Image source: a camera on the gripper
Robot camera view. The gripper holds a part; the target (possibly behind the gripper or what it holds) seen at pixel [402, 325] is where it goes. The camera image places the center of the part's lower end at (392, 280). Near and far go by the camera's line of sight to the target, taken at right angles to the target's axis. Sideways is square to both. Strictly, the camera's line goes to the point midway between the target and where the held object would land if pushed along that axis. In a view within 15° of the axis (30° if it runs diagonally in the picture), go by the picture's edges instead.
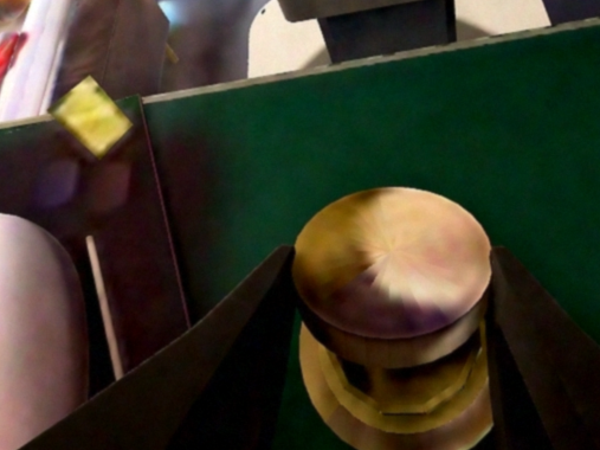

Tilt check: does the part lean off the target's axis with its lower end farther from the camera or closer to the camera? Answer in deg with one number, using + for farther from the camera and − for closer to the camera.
-20.5
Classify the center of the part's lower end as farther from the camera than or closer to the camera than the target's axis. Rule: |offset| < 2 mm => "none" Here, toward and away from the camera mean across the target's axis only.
Farther
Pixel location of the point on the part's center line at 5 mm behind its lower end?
(392, 263)
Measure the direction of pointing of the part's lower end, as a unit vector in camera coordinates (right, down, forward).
[0.02, 0.85, 0.53]
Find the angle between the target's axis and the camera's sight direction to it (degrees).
14.0 deg
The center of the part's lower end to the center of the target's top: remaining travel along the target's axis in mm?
Can't tell exactly from nearly end-on: roughly 1 to 15 mm. A side view would help.
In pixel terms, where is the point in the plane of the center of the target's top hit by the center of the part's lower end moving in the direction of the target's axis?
(398, 294)
